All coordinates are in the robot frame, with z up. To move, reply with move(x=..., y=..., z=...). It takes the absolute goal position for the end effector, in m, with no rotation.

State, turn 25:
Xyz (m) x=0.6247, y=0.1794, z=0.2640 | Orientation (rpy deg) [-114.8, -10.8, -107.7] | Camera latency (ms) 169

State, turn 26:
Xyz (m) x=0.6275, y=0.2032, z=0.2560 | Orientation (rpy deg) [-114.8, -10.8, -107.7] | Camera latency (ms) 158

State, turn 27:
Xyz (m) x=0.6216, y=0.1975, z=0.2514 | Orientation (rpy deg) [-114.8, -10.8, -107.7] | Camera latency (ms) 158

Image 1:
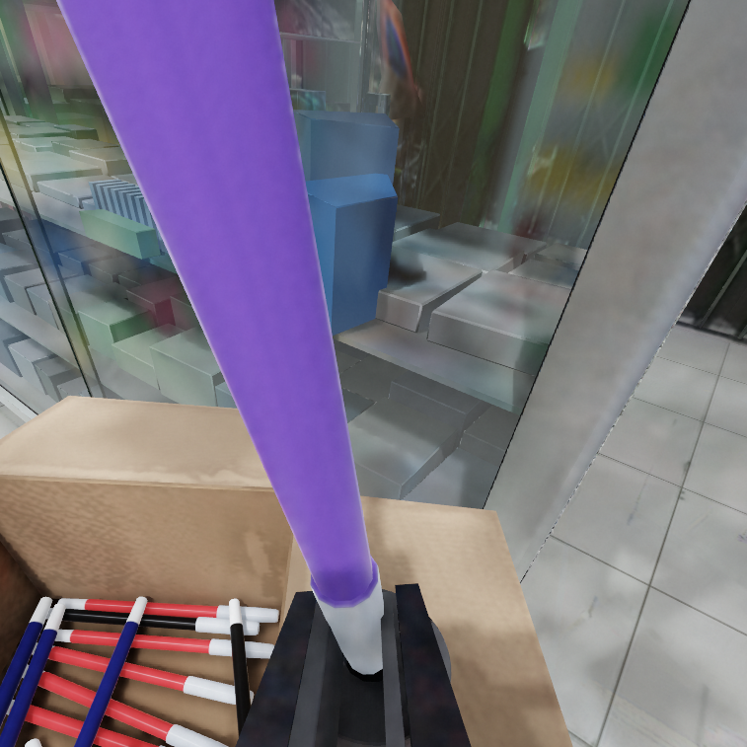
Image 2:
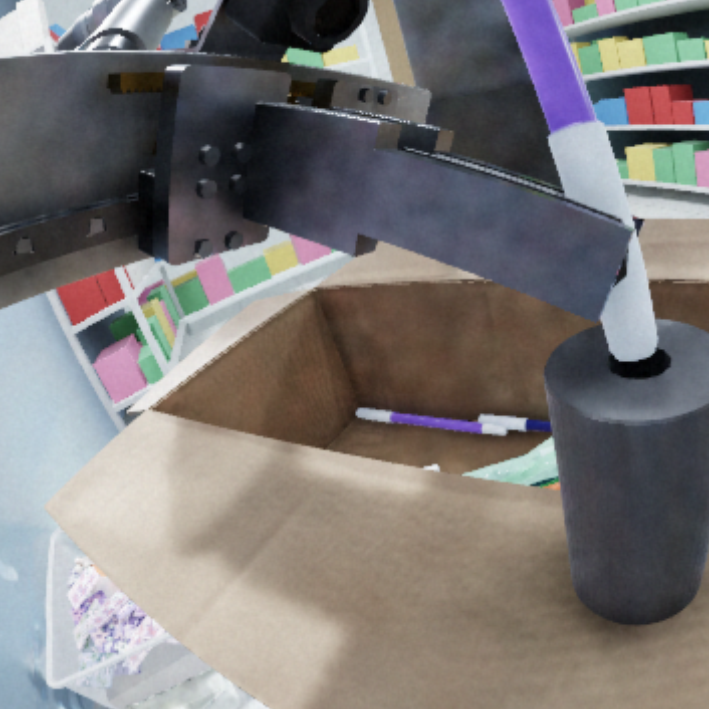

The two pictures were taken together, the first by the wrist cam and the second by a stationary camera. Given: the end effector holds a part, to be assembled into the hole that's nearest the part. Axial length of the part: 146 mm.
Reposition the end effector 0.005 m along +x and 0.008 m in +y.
move(x=0.6266, y=0.2055, z=0.2514)

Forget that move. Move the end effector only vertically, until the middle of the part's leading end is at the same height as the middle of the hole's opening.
move(x=0.6216, y=0.1975, z=0.2503)

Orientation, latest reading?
[-114.8, -10.8, -107.7]
